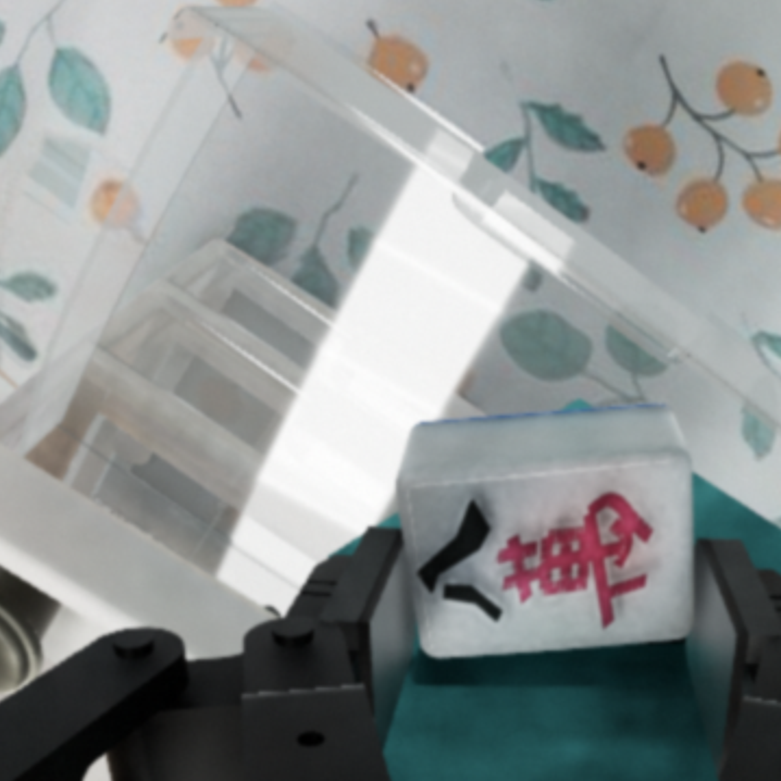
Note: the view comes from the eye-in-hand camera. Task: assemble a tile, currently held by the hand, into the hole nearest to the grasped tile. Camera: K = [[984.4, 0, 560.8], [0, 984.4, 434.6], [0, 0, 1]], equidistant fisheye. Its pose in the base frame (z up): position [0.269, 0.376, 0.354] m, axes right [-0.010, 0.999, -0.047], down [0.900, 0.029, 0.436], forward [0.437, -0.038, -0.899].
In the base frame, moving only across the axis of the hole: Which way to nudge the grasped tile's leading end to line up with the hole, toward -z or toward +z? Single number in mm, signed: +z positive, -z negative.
-4.8
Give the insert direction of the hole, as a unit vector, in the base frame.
[1.00, 0.06, 0.00]
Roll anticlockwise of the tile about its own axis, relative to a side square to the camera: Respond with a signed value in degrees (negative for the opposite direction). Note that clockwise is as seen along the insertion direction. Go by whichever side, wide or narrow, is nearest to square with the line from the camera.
-1
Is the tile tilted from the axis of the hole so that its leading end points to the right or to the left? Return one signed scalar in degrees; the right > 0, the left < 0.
1
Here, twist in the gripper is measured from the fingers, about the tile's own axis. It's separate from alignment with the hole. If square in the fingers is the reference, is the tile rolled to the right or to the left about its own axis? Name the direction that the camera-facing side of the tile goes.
right
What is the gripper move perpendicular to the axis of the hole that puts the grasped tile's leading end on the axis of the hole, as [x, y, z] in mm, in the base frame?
[0.0, -0.6, -4.8]
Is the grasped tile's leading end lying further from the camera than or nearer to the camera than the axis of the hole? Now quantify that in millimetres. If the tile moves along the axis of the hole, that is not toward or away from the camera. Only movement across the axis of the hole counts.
nearer, 4.8 mm
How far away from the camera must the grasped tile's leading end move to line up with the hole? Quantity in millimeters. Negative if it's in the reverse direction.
4.8
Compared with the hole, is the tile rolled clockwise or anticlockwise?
anticlockwise
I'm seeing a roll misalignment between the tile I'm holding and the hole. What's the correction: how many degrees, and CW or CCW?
5° CW
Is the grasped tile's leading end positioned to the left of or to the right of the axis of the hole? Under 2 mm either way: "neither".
neither
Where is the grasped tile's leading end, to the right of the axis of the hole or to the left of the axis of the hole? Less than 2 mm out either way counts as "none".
none
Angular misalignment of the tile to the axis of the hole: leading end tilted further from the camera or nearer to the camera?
nearer
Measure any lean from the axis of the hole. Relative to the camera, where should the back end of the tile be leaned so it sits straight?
Toward the camera
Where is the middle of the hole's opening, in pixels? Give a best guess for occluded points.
(556, 638)
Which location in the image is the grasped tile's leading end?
(556, 618)
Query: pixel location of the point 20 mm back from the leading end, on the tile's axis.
(547, 511)
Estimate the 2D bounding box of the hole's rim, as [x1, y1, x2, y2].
[408, 592, 699, 685]
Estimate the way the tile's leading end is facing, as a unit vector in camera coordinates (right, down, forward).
[0.07, 0.92, 0.37]
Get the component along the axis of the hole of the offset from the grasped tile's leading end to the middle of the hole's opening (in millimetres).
7.8 mm
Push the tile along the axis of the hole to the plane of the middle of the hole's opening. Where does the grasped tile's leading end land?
(558, 654)
